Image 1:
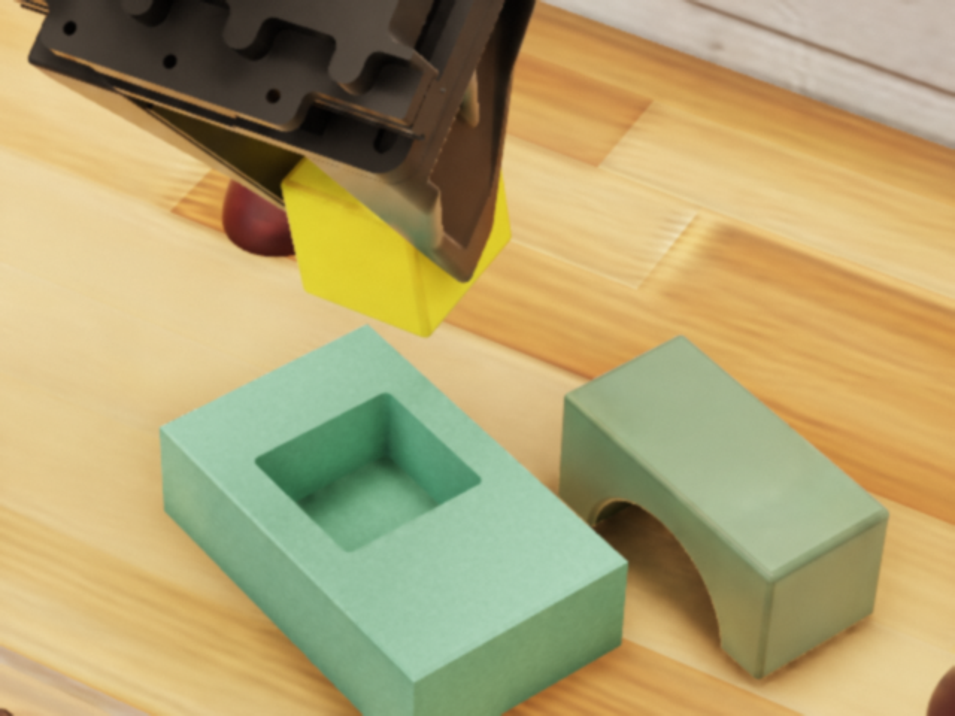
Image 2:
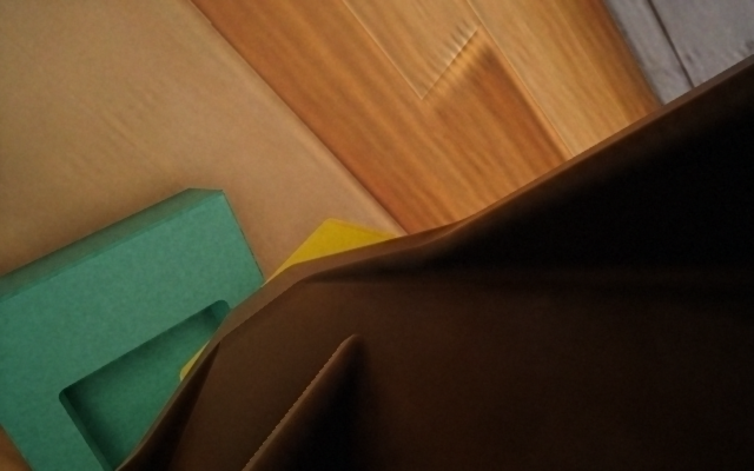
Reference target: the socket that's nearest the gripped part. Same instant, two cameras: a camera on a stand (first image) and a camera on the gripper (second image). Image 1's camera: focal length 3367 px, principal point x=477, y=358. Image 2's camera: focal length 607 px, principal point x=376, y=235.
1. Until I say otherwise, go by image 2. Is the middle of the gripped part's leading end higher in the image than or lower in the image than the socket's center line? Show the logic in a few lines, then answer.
Leading end at x=322, y=353, socket at x=183, y=410
Gap along the axis ≈ 34.1 mm
Pushed straight in, it lands at x=241, y=310
Its miss has a component of 90.6 px toward the top of the picture
Scale that way ≈ 5.12 px/mm
Offset = 90.6 / 5.12 = 17.7 mm
=> higher

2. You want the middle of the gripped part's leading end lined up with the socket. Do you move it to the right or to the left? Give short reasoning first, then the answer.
Leading end at x=322, y=353, socket at x=183, y=410
Gap along the axis ≈ 34.1 mm
Pushed straight in, it lands at x=241, y=310
Its miss has a component of 60.4 px to the right
Scale that way ≈ 5.26 px/mm
Offset = 60.4 / 5.26 = 11.5 mm
=> left

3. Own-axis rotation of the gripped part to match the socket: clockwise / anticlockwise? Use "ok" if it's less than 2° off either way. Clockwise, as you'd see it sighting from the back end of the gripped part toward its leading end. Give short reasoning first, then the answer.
Across its leading end, its midline runs from x=249, y=433 to x=389, y=279
Matched to the socket, that would run from x=228, y=408 to x=406, y=304
So it's rolled about 19° anticlockwise
=> clockwise

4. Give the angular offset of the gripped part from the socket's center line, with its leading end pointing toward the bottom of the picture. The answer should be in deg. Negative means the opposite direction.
-1
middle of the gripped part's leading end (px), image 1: x=408, y=266
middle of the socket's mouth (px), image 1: x=367, y=470
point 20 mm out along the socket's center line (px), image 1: x=368, y=394
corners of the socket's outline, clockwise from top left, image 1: x=251, y=459, x=387, y=390, x=484, y=481, x=347, y=554
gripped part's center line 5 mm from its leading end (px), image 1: x=405, y=247
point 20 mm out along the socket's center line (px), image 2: x=217, y=451
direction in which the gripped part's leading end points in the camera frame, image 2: [-0.41, -0.12, 0.91]
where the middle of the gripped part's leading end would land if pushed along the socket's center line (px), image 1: x=406, y=398
